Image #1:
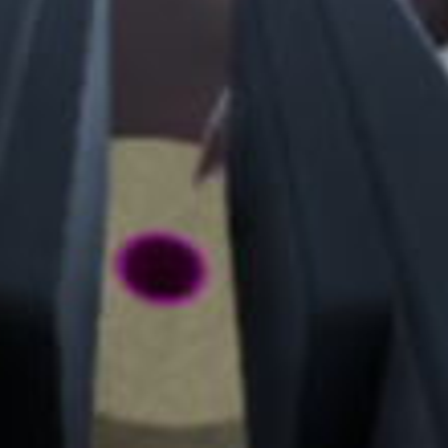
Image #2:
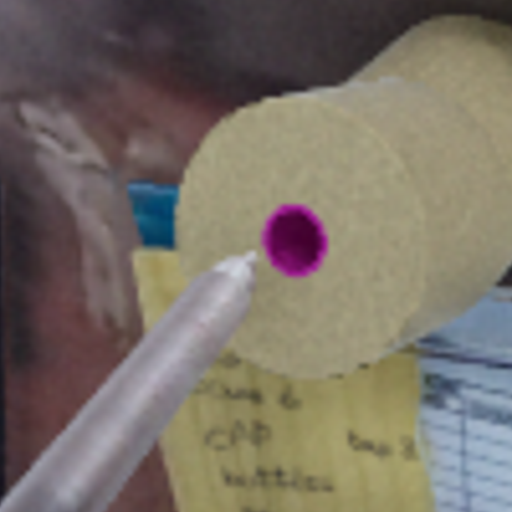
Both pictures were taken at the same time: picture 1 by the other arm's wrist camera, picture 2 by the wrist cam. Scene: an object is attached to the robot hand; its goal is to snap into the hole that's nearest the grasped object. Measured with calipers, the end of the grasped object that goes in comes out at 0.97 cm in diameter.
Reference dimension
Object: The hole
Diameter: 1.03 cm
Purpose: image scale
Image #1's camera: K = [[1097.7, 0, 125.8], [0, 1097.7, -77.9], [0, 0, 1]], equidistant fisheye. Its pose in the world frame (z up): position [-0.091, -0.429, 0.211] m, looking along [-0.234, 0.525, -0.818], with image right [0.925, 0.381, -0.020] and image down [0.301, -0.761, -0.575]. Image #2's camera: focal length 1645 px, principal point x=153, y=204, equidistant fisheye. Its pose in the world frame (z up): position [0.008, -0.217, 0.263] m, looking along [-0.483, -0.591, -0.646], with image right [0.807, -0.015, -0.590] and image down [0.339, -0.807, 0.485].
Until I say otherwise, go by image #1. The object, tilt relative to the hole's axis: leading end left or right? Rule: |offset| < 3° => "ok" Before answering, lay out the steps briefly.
Leading end at x=195, y=184
10 mm back along its center line: x=229, y=141
If it were straight, that would be at x=209, y=127
The difference has a component of 23.0 px right
At about 8.59 px/mm, that's 23.0 / 8.59 = 2.7 mm
Its tail end leans asin(2.7 / 10) = 16° that way, so its leading end points left
So: Left
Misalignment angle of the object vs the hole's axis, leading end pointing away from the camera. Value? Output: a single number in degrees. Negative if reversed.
7
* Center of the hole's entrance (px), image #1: x=161, y=267
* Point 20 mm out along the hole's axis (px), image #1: x=185, y=167
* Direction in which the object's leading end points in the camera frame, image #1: [-0.35, 0.66, 0.66]
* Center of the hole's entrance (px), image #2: x=294, y=240
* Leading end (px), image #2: x=254, y=254
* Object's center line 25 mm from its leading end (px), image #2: x=210, y=310
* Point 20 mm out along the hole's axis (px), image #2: x=234, y=261
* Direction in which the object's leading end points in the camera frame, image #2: [0.32, -0.30, 0.90]
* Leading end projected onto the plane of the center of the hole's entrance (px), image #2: x=303, y=238
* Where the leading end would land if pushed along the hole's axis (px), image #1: x=174, y=266
